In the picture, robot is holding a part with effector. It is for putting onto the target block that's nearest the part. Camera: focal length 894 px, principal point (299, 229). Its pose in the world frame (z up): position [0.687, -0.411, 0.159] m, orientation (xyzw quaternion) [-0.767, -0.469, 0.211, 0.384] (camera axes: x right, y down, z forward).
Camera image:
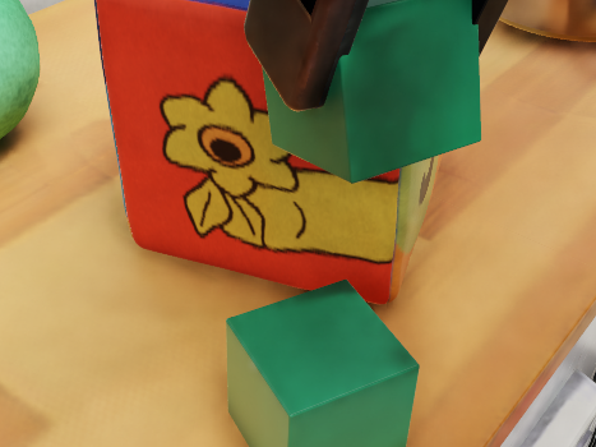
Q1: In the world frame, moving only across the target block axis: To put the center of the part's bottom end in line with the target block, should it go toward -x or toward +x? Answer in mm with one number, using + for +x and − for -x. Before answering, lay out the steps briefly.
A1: Move to the right ≈ -7.0 mm, along [0.55, 0.83, 0.00]
Move further from the camera ≈ -18.1 mm, along [-0.83, 0.55, 0.00]
x: -7.0 × 0.55 + -18.1 × -0.83 = 11.2 mm
=> 11.2

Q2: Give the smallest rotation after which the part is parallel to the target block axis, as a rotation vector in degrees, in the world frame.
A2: [-1, 16, 0]

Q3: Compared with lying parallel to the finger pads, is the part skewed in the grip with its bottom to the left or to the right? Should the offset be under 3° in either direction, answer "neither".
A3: neither

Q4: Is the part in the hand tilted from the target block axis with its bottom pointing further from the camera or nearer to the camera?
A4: nearer

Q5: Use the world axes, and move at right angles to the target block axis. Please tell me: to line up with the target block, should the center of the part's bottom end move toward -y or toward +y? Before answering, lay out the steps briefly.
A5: Move to the right ≈ -7.0 mm, along [0.55, 0.83, 0.00]
Move further from the camera ≈ -18.1 mm, along [-0.83, 0.55, 0.00]
y: -7.0 × 0.83 + -18.1 × 0.55 = -15.8 mm
=> -y

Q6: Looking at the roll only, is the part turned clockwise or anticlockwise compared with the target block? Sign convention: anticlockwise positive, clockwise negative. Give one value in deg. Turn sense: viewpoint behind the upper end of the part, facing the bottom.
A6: 3

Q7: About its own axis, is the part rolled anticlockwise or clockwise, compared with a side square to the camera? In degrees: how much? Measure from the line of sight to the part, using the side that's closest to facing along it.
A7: anticlockwise, 33°

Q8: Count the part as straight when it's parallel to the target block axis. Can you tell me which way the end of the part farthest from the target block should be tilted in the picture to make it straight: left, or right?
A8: Right

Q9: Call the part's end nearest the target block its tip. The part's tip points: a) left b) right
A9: b

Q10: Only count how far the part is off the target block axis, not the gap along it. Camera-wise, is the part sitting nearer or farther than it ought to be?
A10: farther

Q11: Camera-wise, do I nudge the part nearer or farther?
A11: nearer

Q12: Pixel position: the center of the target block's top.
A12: (320, 340)

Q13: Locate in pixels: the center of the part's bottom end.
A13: (373, 143)

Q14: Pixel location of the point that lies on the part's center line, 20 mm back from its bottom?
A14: (365, 40)

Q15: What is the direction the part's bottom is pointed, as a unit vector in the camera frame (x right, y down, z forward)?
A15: [0.11, 0.90, 0.42]

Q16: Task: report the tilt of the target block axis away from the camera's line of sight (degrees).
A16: 45°

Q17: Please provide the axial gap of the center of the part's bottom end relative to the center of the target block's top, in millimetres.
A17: 36.3 mm

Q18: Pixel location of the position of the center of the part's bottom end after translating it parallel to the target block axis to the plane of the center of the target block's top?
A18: (359, 284)
